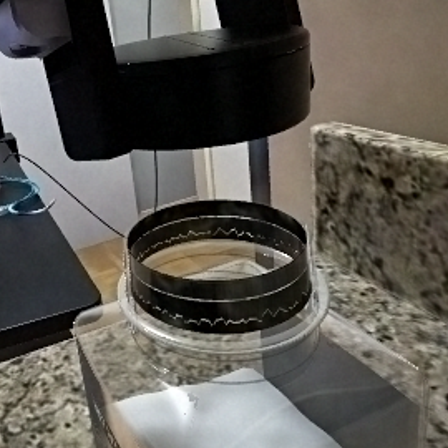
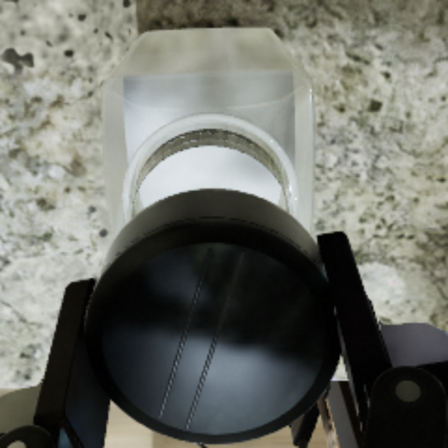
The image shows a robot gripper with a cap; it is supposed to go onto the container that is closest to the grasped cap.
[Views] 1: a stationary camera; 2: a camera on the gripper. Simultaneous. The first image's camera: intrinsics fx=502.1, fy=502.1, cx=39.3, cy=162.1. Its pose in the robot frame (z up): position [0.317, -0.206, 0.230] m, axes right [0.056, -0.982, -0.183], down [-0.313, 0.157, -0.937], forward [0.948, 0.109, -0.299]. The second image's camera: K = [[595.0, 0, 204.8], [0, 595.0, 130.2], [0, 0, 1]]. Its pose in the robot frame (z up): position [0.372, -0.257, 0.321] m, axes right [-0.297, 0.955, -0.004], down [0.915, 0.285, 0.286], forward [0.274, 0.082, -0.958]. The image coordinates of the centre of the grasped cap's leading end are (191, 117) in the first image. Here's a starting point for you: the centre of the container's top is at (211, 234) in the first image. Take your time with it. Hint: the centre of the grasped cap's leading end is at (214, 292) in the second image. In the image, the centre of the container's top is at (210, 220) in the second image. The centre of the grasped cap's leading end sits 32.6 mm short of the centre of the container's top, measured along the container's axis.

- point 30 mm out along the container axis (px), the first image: (202, 129)
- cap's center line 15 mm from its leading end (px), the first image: (186, 60)
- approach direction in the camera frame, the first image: [0.18, 0.94, 0.30]
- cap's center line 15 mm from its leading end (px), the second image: (213, 330)
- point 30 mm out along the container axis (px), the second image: (210, 274)
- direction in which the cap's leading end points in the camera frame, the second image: [0.02, -0.29, 0.96]
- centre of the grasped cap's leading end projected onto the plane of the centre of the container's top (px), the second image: (212, 231)
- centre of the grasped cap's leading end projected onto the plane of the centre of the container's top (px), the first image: (202, 230)

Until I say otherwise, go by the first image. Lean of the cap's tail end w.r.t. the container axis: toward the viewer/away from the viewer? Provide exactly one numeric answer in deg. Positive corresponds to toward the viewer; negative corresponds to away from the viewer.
-1

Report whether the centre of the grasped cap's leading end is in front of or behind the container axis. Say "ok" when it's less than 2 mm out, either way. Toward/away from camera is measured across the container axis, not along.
behind

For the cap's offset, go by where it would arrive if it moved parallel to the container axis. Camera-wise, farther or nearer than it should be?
Farther

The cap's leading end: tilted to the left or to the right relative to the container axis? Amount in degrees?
left, 1°

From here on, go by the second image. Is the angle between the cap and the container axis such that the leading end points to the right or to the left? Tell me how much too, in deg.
right, 1°
